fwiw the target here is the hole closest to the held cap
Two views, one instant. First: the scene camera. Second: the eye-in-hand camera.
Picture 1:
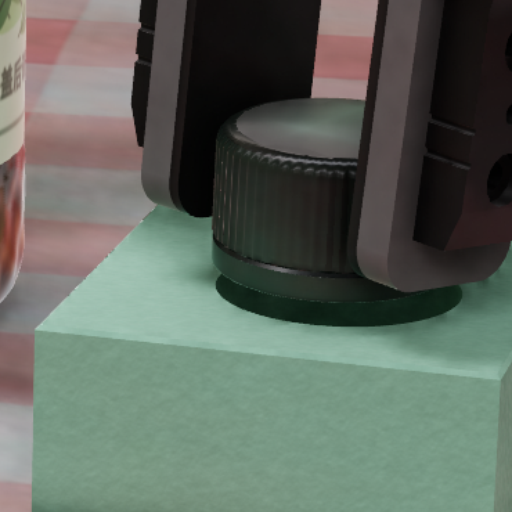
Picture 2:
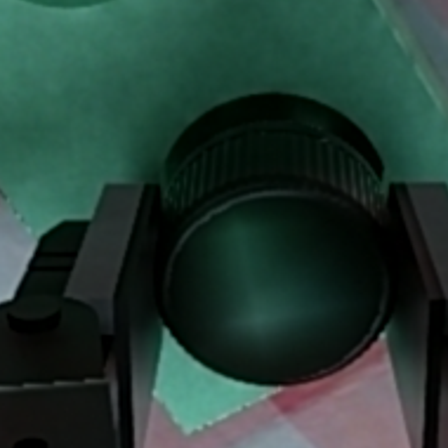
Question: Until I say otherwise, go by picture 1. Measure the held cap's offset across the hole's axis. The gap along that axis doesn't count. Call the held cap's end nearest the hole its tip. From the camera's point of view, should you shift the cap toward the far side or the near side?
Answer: The far side
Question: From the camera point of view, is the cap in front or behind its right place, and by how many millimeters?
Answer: In front, 1.4 mm
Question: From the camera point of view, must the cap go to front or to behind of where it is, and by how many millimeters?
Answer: To behind, 1.4 mm
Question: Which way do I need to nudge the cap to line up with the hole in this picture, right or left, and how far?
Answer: Right, 1.0 mm
